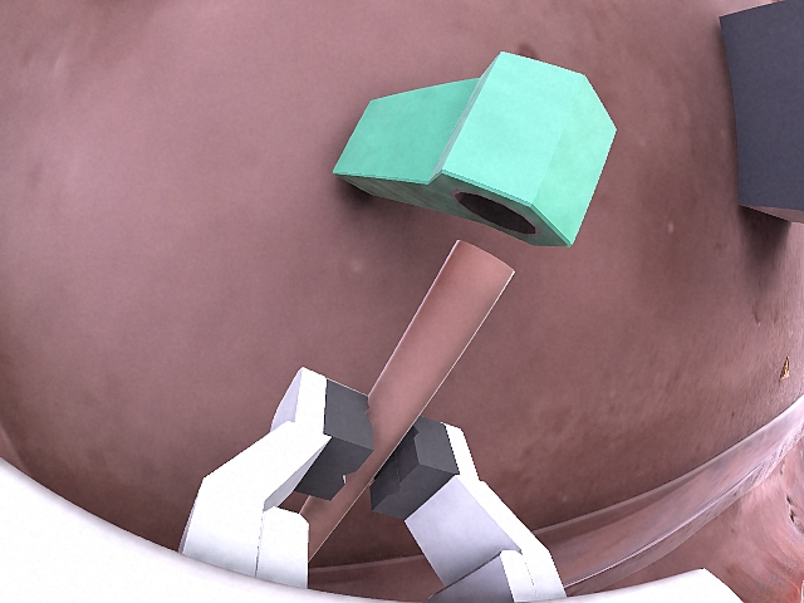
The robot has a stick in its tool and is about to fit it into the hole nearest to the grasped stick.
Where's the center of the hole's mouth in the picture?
(494, 213)
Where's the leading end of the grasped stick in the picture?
(486, 255)
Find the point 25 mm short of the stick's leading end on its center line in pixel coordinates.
(419, 373)
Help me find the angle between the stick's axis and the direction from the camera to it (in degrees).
84
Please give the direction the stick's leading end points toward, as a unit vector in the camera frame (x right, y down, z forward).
[0.48, -0.87, -0.11]
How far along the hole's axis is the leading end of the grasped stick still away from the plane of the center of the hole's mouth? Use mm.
8.5 mm
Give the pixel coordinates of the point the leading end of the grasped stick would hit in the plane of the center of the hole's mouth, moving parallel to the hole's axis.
(505, 214)
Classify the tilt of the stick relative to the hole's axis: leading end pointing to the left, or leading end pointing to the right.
Right
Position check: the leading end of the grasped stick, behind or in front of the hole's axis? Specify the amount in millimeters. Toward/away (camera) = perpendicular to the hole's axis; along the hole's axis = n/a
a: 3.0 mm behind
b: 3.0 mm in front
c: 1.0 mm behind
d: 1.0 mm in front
b
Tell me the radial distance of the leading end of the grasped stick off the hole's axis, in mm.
3.5
